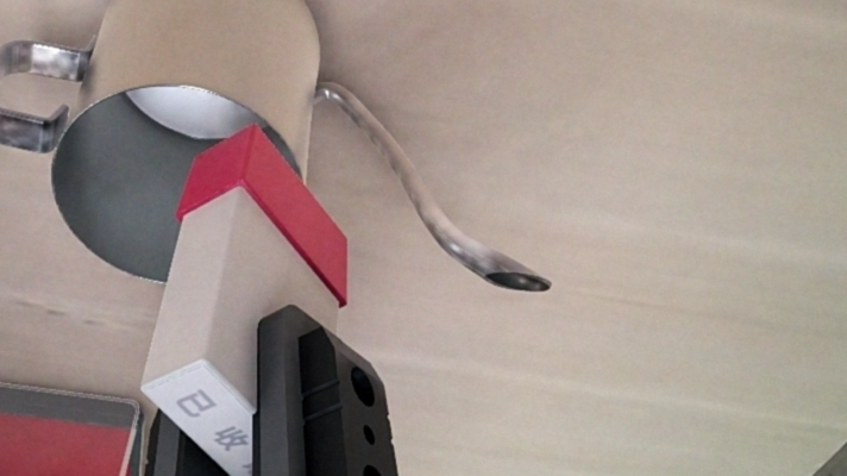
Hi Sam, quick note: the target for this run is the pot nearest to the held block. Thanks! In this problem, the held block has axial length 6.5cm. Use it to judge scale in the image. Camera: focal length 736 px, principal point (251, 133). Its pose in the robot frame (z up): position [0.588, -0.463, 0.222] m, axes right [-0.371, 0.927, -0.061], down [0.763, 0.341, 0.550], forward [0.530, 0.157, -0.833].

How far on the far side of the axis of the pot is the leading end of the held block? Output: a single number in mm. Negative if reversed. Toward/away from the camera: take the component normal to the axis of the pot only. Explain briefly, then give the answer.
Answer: Leading end at (272, 199), pot at (177, 194)
Gap along the axis ≈ 8.3 mm
Pushed straight in, it lands at (273, 178)
Its miss has a component of 30.2 px towards the camera
Scale that way ≈ 3.21 px/mm
Offset = 30.2 / 3.21 = 9.4 mm
So: -9.4
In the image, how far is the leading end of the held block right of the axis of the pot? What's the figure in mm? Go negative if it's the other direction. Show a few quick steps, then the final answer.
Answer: Leading end at (272, 199), pot at (177, 194)
Gap along the axis ≈ 8.3 mm
Pushed straight in, it lands at (273, 178)
Its miss has a component of 93.1 px right
Scale that way ≈ 4.06 px/mm
Offset = 93.1 / 4.06 = 22.9 mm
So: 22.9
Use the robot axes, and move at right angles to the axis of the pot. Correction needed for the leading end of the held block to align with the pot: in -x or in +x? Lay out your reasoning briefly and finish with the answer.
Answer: Move right ≈ -22.9 mm, along [-0.24, 0.97, 0.00]
Move away from the camera ≈ 9.4 mm, along [0.97, 0.24, 0.00]
x: -22.9 × -0.24 + 9.4 × 0.97 = 14.6 mm
So: +x
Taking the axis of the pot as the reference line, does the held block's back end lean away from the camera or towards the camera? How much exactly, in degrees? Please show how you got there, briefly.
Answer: Leading end at (272, 199)
50 mm back along its center line: (247, 365)
If it were straight, that would be at (262, 375)
The difference has a component of 7.6 px towards the camera
At about 3.74 px/mm, that's 7.6 / 3.74 = 2.0 mm
Its back end leans asin(2.0 / 50) = 2° that way, so its leading end points away from the camera
So: 2 degrees towards
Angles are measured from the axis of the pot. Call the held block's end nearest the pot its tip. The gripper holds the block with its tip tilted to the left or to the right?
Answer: The tip is tilted to the right.
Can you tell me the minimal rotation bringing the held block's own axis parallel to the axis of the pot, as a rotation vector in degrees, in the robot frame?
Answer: [-4, 1, 0]
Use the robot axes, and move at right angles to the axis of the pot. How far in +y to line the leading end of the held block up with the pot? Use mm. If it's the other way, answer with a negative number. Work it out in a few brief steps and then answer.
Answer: Move right ≈ -22.9 mm, along [-0.24, 0.97, 0.00]
Move away from the camera ≈ 9.4 mm, along [0.97, 0.24, 0.00]
y: -22.9 × 0.97 + 9.4 × 0.24 = -20.0 mm
So: -20.0
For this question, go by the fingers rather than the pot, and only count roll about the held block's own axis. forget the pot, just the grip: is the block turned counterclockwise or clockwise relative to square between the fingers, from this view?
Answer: clockwise
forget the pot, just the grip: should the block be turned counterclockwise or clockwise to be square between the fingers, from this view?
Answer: counterclockwise
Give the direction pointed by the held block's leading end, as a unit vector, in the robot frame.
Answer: [0.03, 0.07, -1.00]
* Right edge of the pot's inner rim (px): (300, 212)
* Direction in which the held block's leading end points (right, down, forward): [0.11, -0.51, 0.86]
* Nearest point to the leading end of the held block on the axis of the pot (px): (172, 216)
